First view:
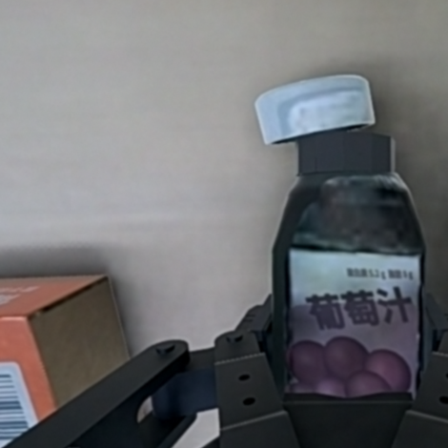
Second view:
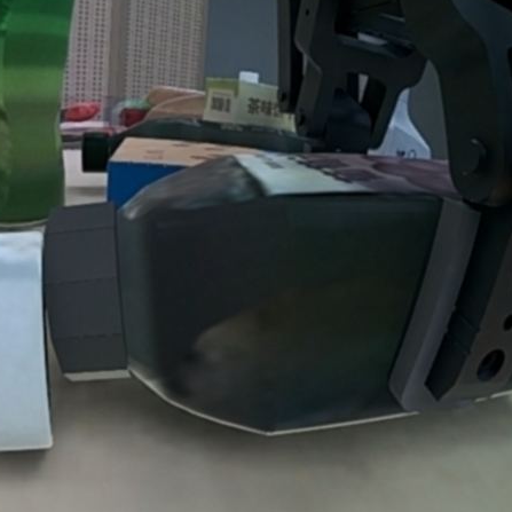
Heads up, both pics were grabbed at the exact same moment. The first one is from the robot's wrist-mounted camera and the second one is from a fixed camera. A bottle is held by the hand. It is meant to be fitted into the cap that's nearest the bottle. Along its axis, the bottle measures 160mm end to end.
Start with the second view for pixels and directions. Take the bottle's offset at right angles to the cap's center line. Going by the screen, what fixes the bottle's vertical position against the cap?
Bring it lower
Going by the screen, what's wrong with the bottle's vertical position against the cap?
It's high
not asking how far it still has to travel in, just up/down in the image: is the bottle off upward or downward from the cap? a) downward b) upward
b
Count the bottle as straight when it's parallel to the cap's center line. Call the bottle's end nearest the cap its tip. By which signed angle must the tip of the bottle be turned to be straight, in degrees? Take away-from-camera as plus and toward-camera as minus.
-13°
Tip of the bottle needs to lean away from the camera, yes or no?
No
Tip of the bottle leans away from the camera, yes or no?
Yes
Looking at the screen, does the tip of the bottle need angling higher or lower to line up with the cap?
Higher
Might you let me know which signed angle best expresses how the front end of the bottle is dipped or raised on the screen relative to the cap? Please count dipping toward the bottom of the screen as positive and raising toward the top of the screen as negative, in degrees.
+3°
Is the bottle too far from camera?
Yes
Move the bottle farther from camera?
No
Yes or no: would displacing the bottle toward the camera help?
Yes
